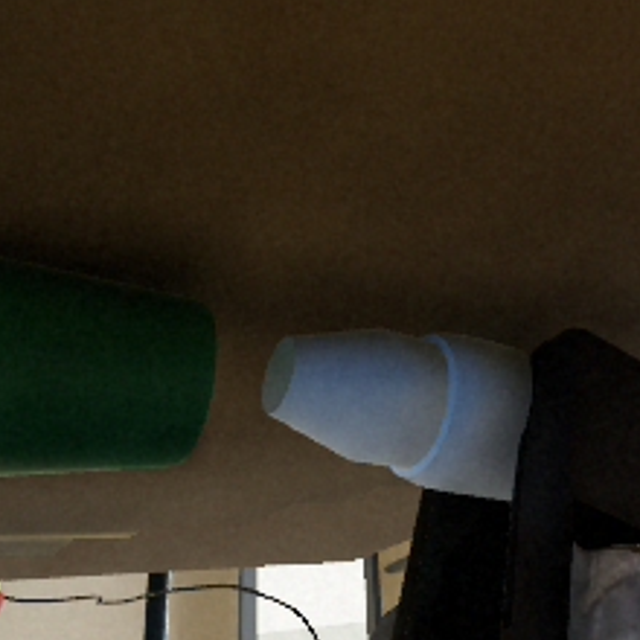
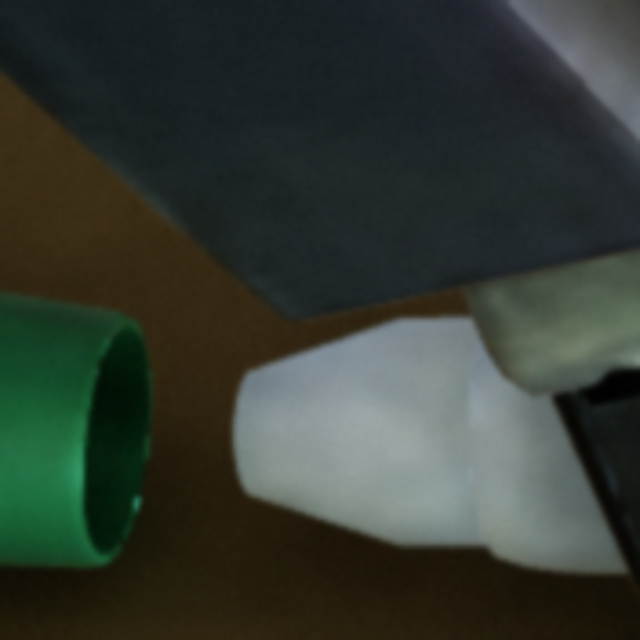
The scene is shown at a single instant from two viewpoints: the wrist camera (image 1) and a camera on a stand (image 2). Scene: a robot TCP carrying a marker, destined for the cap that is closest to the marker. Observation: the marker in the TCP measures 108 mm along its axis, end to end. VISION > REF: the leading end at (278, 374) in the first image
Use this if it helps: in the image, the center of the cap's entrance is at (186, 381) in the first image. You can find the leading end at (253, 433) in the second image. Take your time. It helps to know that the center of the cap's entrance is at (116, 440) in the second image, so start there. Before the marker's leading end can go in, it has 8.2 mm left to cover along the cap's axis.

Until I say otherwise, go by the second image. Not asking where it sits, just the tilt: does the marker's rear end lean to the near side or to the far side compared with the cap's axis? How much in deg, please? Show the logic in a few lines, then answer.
Leading end at (253, 433)
10 mm back along its center line: (403, 431)
If it were straight, that would be at (404, 448)
The difference has a component of 2.2 px to the near side
At about 3.42 px/mm, that's 2.2 / 3.42 = 0.6 mm
Its rear end leans asin(0.6 / 10) = 3° that way, so its leading end points to the far side
Final answer: near side, 3°

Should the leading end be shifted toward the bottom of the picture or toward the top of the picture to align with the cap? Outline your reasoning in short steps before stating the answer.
Leading end at (253, 433), cap at (116, 440)
Gap along the axis ≈ 8.2 mm
Pushed straight in, it lands at (129, 420)
Its miss has a component of 21.4 px toward the top of the picture
Scale that way ≈ 15.75 px/mm
Offset = 21.4 / 15.75 = 1.4 mm
Final answer: down

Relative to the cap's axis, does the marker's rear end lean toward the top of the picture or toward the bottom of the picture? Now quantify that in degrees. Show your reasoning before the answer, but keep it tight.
Leading end at (253, 433)
10 mm back along its center line: (403, 431)
If it were straight, that would be at (404, 448)
The difference has a component of 16.5 px toward the top of the picture
At about 15.82 px/mm, that's 16.5 / 15.82 = 1.0 mm
Its rear end leans asin(1.0 / 10) = 6° that way, so its leading end points toward the bottom of the picture
Final answer: up, 6°

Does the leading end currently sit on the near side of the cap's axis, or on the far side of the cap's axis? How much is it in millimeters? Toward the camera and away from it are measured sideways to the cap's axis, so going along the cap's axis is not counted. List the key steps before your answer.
The second image: leading end at (253, 433), cap at (116, 440)
The first image: leading end at (278, 374), cap at (186, 381)
Let g be the gap along the axis, d the offset away from the second image's camera, and s the offset downward in the second image
s ≈ -1.4 mm
In the second image it looks 8.6 mm out along the axis: 0.96 g + 0.27 d = 8.6
In the first image it looks -1.4 mm across the axis (down is positive): -0.84 d - 0.54 s = -1.4
Solving: g = 8.2 mm, d = 2.6 mm
Final answer: far side, 2.6 mm
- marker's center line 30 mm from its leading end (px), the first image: (510, 423)
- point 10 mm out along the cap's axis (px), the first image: (282, 389)
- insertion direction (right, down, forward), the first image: [-0.78, -0.20, -0.59]
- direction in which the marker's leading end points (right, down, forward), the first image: [-0.80, -0.30, -0.53]
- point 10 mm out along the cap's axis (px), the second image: (267, 456)
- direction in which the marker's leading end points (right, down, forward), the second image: [-0.98, 0.03, 0.20]
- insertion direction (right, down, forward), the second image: [-0.98, -0.09, 0.15]
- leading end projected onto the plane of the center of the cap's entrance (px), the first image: (197, 367)
